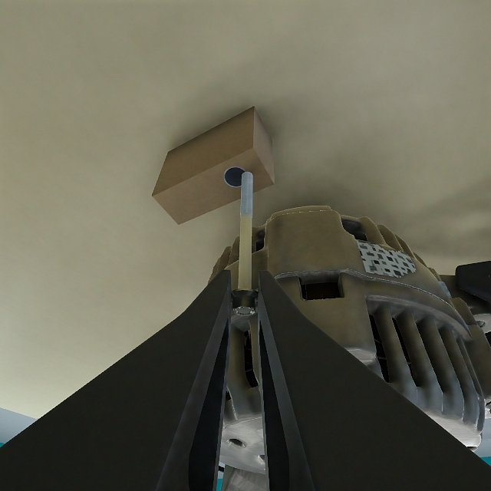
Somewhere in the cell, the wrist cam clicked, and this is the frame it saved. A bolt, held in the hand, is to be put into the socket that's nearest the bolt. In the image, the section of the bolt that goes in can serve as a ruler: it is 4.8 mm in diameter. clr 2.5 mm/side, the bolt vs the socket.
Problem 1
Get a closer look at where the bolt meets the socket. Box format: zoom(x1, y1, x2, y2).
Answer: zoom(200, 140, 300, 240)
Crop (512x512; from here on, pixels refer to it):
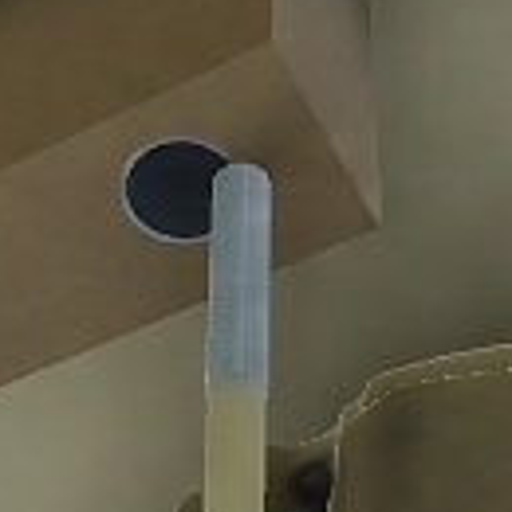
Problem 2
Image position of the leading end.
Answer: (241, 179)
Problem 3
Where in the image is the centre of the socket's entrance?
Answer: (183, 191)
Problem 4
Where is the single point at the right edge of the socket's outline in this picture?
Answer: (240, 195)
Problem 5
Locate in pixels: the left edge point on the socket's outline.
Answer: (125, 187)
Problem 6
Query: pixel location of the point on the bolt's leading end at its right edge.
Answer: (270, 181)
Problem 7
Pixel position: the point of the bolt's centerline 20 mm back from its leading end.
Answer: (237, 352)
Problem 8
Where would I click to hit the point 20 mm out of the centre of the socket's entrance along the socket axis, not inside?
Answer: (170, 338)
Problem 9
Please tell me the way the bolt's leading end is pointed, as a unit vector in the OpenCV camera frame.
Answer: [0.02, -0.79, 0.61]
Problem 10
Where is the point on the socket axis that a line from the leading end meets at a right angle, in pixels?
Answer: (182, 200)
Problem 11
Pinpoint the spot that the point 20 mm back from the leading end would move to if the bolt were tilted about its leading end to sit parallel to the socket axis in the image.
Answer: (235, 328)
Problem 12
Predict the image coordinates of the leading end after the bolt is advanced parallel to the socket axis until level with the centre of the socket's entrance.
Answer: (241, 170)
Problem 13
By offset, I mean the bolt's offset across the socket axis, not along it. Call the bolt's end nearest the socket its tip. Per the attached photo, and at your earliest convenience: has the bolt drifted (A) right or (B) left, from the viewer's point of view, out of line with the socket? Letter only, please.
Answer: A
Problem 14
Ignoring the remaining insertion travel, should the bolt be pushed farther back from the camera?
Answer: Yes.
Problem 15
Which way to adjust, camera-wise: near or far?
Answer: Far.
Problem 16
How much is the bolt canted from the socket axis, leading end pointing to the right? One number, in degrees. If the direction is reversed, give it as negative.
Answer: -1.0
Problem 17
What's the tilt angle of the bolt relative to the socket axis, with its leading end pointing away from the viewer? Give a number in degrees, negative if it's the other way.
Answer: -7.0
